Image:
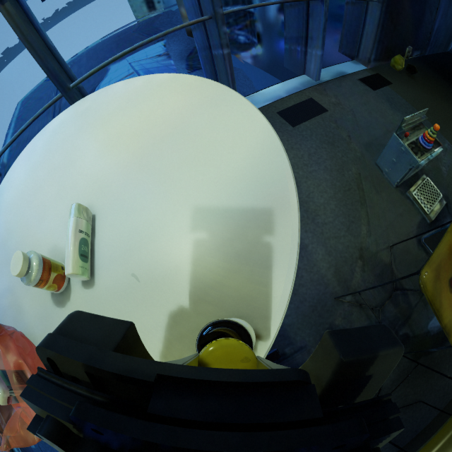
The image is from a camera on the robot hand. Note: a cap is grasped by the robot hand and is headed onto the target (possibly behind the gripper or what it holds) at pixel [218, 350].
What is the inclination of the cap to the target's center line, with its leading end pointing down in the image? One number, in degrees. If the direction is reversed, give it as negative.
0

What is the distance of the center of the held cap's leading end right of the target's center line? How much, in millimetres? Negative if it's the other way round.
8.2

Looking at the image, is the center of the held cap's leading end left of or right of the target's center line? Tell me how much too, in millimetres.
Right, 8.2 mm

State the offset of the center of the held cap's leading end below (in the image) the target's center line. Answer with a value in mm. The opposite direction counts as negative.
8.4

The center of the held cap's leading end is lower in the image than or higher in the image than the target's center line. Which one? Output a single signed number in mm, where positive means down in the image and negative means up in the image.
8.4

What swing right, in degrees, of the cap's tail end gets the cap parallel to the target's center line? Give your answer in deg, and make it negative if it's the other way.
-8

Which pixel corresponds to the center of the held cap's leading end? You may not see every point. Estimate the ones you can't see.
(227,364)

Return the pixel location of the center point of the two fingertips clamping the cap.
(226,359)

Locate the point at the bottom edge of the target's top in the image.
(218,370)

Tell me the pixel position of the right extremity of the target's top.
(239,351)

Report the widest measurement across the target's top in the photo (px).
42 px

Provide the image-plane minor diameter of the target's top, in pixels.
39 px

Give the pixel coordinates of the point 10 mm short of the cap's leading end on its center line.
(227,367)

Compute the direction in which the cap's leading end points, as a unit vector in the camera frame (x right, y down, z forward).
[0.01, 0.40, 0.92]

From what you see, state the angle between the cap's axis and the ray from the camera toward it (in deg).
12 degrees

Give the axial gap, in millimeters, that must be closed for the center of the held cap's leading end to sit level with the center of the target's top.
Unclear when looking along the axis: roughly 0 to 15 mm. A look from the side would settle it.

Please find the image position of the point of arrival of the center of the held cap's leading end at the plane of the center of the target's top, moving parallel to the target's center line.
(229,361)

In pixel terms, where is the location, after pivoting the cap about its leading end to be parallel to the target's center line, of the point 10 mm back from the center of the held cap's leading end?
(225,367)
